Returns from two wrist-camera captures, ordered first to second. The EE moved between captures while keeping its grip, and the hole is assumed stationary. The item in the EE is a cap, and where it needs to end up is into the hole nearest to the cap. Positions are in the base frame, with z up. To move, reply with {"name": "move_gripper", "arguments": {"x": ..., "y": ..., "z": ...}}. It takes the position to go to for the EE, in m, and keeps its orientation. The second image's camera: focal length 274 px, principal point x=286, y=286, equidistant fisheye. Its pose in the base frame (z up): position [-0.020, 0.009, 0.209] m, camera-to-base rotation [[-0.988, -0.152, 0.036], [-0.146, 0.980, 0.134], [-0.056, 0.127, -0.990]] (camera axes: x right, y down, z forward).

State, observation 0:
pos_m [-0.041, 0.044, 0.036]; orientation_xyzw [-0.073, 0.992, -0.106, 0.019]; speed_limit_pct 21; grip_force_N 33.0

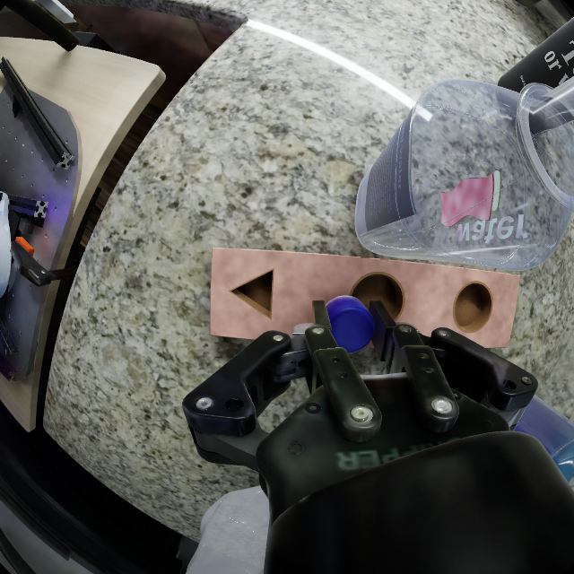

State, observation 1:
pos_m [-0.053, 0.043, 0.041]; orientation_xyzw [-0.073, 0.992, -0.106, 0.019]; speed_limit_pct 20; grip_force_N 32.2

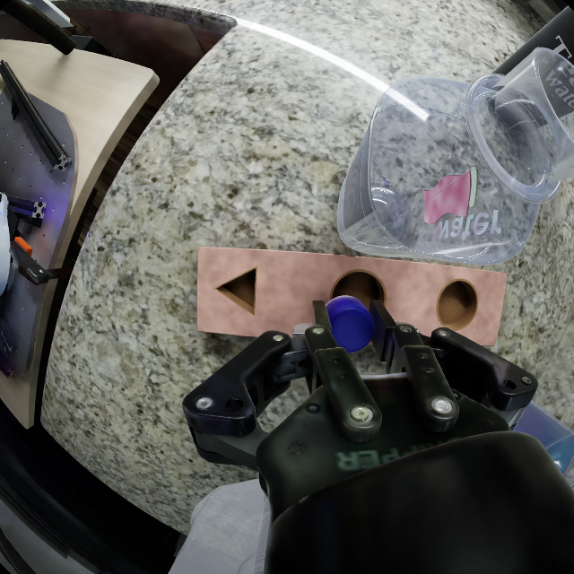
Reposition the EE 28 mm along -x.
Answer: {"name": "move_gripper", "arguments": {"x": -0.081, "y": 0.043, "z": 0.041}}
